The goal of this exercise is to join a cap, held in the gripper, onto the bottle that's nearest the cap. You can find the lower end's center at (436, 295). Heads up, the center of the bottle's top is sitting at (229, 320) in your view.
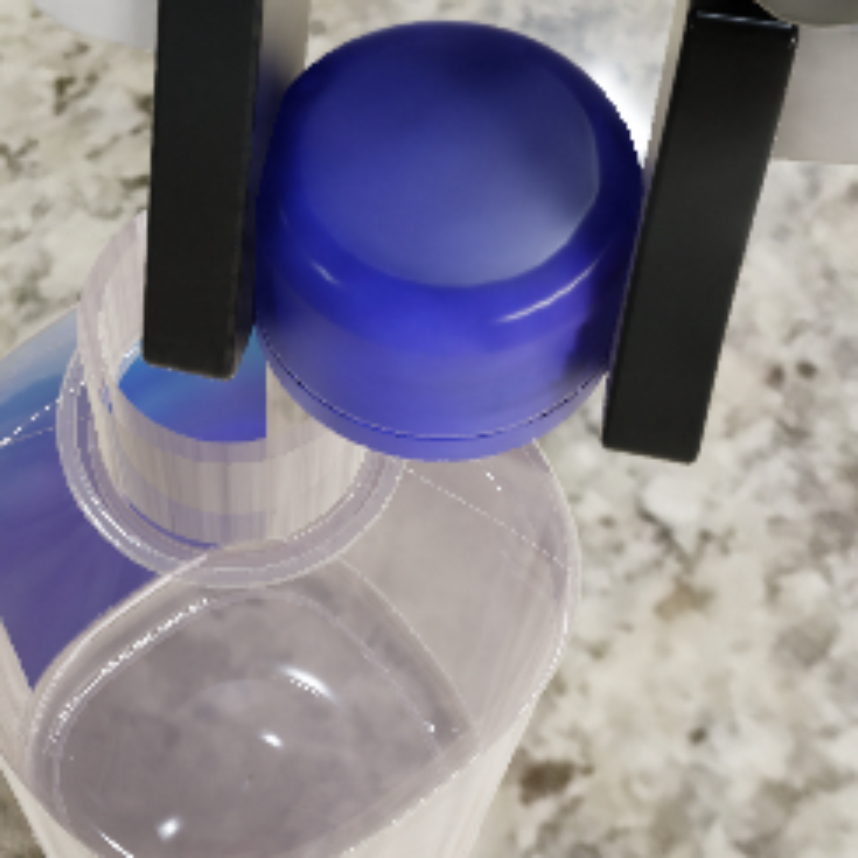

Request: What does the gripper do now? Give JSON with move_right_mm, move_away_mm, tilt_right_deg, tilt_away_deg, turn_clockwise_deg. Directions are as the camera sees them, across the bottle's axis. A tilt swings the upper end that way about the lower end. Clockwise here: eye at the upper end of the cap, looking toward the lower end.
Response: {"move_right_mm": -16.7, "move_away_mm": -1.4, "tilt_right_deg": 2, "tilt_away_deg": -4, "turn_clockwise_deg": 0}
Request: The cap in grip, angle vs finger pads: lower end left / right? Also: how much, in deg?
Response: 0 degrees
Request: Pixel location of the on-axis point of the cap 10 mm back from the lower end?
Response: (441, 230)
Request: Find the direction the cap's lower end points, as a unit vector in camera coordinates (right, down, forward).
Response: [0.03, 0.51, 0.86]
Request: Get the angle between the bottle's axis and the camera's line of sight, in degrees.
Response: 25
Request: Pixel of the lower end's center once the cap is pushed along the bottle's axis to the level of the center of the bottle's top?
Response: (432, 317)
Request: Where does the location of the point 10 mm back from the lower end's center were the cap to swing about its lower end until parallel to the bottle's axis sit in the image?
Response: (445, 238)
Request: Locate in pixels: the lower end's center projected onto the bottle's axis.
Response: (228, 298)
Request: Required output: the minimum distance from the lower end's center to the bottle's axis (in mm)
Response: 17
